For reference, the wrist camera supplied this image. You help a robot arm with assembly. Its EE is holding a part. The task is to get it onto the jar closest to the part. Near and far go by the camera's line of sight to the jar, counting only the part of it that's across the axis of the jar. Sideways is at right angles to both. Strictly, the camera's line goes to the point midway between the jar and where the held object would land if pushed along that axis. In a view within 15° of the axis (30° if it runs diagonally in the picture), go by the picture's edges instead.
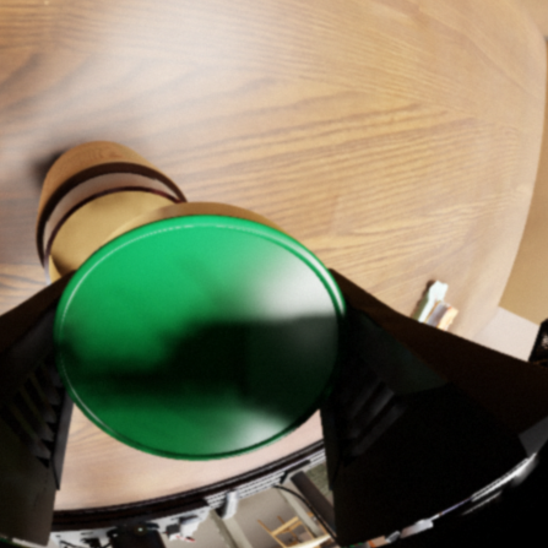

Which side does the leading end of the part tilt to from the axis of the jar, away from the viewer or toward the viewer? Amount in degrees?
Away, 21 degrees
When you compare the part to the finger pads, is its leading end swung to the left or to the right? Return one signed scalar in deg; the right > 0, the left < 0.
0
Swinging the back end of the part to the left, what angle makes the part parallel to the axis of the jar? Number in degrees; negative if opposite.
-14
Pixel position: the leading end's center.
(199, 324)
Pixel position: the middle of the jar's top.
(129, 266)
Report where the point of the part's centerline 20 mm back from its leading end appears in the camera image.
(202, 363)
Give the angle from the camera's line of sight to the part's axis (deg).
26 degrees
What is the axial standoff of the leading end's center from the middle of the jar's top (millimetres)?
37.6 mm
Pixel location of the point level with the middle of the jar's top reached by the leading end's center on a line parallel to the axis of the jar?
(159, 262)
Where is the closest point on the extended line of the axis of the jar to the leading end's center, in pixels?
(160, 333)
